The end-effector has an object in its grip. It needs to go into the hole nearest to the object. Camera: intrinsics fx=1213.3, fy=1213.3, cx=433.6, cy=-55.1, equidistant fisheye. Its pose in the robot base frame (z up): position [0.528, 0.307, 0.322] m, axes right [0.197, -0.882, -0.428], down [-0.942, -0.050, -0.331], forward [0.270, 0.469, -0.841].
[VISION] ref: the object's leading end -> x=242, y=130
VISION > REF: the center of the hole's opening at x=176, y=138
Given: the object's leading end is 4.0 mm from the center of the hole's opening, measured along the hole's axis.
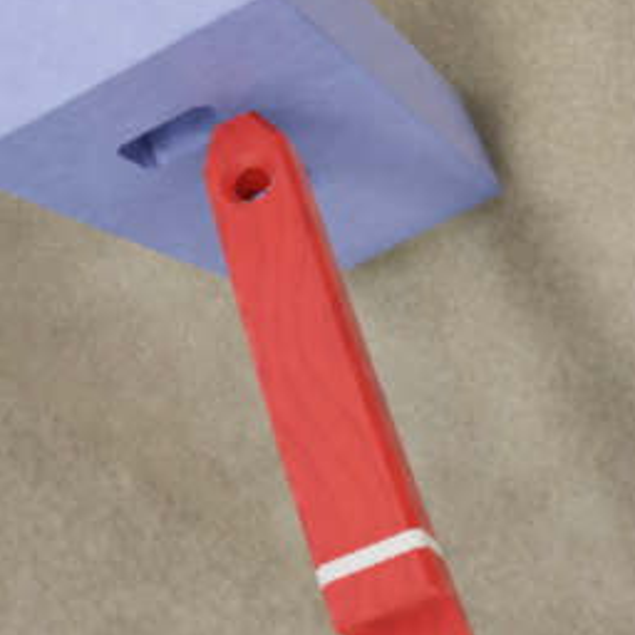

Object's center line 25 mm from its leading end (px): x=270, y=226
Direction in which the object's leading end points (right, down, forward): [-0.32, -0.61, 0.72]
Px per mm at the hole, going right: 4.9
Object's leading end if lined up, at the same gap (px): x=181, y=155
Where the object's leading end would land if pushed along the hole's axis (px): x=236, y=113
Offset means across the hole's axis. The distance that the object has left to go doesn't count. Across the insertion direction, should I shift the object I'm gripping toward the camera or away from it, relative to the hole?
I should shift it away from the camera.
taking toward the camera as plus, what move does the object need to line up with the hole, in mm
-2.1 mm
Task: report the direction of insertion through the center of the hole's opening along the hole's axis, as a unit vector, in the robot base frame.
[0.80, 0.60, 0.00]
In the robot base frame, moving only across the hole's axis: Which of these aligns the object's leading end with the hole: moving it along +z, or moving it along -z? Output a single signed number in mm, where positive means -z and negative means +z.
-4.6
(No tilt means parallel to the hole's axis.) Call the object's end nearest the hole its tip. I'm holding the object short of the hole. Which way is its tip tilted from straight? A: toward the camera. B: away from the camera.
B
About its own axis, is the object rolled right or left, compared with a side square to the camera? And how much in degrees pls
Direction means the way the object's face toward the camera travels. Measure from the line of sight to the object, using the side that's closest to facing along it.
14 degrees left
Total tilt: 16 degrees
